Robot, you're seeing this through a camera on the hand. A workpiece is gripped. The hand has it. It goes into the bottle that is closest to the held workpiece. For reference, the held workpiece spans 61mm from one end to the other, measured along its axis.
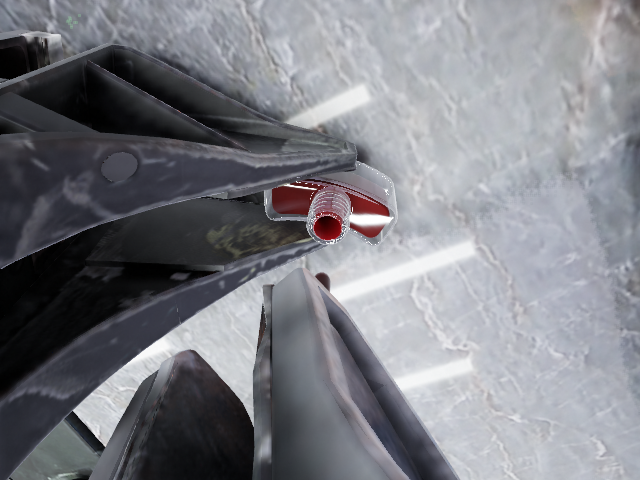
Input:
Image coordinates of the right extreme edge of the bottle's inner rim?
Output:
[341, 230]
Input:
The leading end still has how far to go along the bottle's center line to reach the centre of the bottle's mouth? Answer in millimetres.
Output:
28.4 mm
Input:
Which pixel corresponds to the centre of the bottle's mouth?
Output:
[327, 228]
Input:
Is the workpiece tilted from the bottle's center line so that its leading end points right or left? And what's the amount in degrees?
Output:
Unclear from this view: somewhere between 32° left and 5° right. A closer look or another angle would help.
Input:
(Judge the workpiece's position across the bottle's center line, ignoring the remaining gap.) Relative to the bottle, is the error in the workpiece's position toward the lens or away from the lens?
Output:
Toward the lens
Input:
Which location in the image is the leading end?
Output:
[321, 278]
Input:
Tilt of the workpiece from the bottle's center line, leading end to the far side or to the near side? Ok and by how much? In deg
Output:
Can't tell exactly from this view: somewhere between 24° to the near side and 12° to the far side. I'd look again from closer, or from another side.
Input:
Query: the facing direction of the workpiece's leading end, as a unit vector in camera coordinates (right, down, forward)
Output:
[-0.02, -0.46, 0.89]
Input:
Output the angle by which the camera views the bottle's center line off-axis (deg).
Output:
27
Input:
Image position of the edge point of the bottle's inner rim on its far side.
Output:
[325, 240]
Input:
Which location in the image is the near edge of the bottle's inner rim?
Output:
[329, 216]
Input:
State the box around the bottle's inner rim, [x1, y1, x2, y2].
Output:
[314, 216, 341, 240]
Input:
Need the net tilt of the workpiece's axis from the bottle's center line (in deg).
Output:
5
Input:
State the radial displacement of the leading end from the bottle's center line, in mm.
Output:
2.0
